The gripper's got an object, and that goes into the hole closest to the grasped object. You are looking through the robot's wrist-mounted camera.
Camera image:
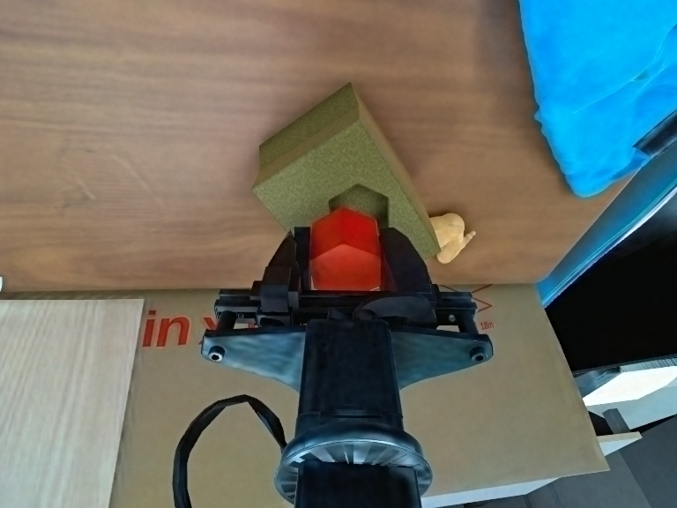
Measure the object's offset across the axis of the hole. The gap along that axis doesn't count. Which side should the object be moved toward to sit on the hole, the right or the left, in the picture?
right
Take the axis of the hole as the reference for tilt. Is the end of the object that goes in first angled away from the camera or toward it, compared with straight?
toward
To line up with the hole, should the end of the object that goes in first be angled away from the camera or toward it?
away
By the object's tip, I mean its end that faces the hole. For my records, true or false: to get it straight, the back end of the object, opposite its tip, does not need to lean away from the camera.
True
